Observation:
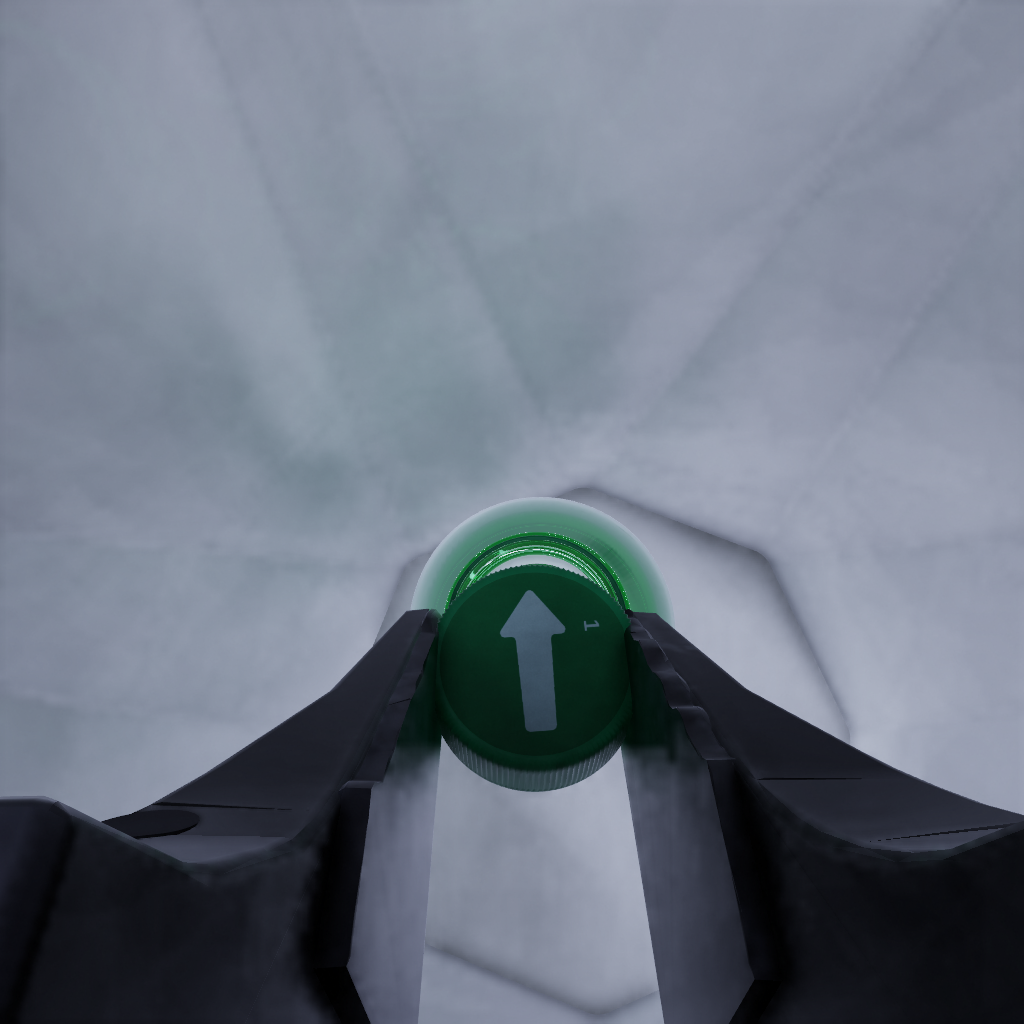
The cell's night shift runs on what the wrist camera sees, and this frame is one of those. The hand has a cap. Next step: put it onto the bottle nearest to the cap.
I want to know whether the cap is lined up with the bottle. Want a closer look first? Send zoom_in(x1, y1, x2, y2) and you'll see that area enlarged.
zoom_in(370, 510, 810, 950)
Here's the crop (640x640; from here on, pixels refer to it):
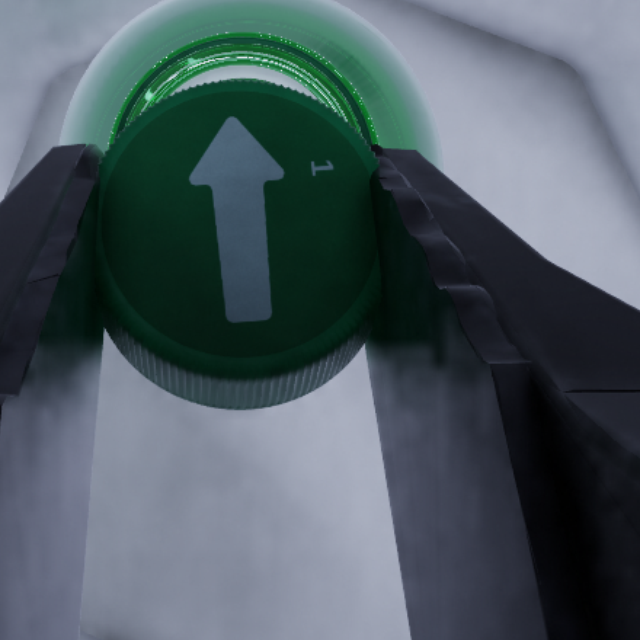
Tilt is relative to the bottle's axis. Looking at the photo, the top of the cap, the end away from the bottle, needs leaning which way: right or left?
left
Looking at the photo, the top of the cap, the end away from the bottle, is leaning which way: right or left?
right
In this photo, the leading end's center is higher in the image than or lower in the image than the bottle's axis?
Lower
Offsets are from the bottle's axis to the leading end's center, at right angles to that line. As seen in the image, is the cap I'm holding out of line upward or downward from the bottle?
downward
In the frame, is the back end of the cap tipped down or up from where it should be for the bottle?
up
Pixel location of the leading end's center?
(238, 259)
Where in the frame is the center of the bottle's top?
(241, 166)
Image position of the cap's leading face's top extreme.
(237, 122)
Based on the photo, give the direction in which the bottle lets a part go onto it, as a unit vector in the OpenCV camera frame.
[0.04, 0.13, 0.99]
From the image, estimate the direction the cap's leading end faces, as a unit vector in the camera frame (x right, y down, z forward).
[0.00, 0.47, 0.88]
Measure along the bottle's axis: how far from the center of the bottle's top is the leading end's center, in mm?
Hard to tell from nearly end-on: roughly 0 to 14 mm. A look from the side would help.
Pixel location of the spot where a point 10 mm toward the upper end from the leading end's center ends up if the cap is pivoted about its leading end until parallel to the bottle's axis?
(236, 264)
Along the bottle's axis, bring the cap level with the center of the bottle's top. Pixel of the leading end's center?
(239, 256)
